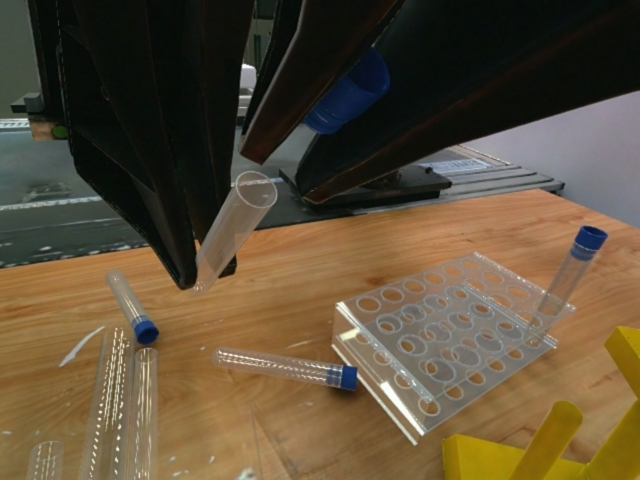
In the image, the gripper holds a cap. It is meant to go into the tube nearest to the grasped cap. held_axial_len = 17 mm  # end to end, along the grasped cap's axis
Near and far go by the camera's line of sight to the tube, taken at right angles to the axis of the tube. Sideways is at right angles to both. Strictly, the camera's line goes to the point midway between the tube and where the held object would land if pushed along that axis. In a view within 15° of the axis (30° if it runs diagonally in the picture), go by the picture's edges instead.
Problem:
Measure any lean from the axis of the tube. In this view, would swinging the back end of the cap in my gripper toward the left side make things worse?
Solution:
No
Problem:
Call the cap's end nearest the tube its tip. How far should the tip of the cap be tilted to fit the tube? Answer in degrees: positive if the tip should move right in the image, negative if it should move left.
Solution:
+7°
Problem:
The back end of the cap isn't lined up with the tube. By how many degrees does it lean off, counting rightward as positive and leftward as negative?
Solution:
+7°
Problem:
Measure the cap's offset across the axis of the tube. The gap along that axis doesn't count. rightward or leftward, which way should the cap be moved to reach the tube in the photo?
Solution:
leftward
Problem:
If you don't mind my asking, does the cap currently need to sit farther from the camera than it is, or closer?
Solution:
closer
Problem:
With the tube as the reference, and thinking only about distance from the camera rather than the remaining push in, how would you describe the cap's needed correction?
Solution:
Closer to the camera
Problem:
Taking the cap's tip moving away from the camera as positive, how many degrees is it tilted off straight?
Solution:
9°
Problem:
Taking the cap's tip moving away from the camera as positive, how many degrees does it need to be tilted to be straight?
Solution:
-9°
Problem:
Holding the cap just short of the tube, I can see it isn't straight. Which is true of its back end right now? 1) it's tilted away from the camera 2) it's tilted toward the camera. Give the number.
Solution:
2
